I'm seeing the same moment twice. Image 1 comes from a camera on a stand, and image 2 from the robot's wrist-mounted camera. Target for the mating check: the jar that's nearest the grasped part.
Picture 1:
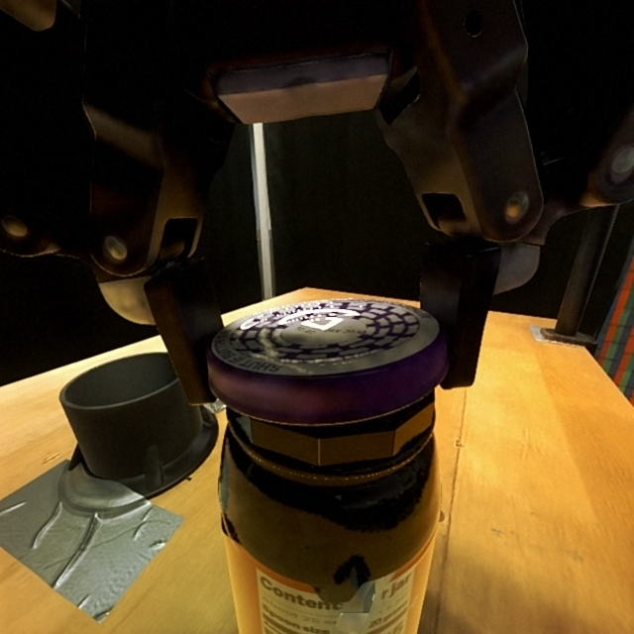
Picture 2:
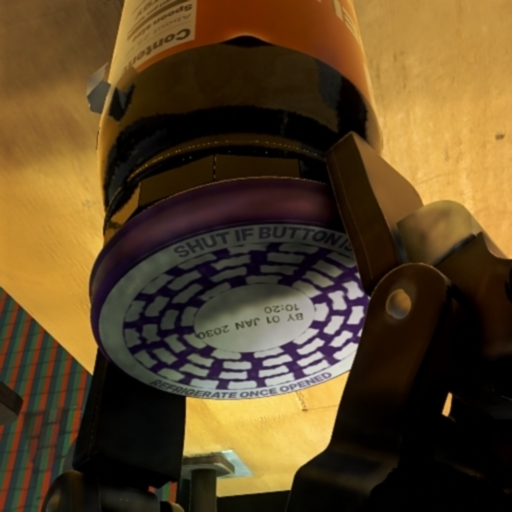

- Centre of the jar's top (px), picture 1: (329, 363)
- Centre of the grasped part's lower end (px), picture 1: (325, 352)
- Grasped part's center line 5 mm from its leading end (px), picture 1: (324, 336)
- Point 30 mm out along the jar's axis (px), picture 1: (331, 263)
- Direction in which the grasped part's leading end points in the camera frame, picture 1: [0.09, 0.96, 0.28]
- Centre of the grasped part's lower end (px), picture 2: (250, 291)
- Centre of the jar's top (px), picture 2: (242, 279)
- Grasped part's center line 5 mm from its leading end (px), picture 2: (253, 311)
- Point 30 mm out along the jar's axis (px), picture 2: (244, 410)
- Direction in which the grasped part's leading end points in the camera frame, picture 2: [-0.11, -0.76, 0.64]
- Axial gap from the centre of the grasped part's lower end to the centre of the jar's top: 3 mm
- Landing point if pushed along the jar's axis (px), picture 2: (250, 279)
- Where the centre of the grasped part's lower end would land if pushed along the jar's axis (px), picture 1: (325, 361)
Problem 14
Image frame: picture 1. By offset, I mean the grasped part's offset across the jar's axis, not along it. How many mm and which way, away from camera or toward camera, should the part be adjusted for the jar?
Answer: 1 mm toward the camera.
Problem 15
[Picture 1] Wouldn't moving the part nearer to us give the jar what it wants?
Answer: Yes
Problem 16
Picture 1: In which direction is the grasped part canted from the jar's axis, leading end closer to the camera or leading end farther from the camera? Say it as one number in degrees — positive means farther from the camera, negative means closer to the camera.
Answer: -2
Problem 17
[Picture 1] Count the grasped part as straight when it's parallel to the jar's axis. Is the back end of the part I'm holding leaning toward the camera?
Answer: No.
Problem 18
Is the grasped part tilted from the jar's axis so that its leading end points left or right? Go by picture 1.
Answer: Right
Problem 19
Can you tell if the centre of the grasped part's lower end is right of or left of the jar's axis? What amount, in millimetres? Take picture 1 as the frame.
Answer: Left, 1 mm
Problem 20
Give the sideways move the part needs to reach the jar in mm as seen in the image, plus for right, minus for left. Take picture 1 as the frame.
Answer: +1 mm
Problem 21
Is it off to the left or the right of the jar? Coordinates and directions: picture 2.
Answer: right
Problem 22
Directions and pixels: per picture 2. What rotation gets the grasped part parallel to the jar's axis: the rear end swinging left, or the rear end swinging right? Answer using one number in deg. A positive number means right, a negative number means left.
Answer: -5
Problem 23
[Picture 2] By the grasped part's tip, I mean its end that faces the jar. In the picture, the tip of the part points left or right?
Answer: left
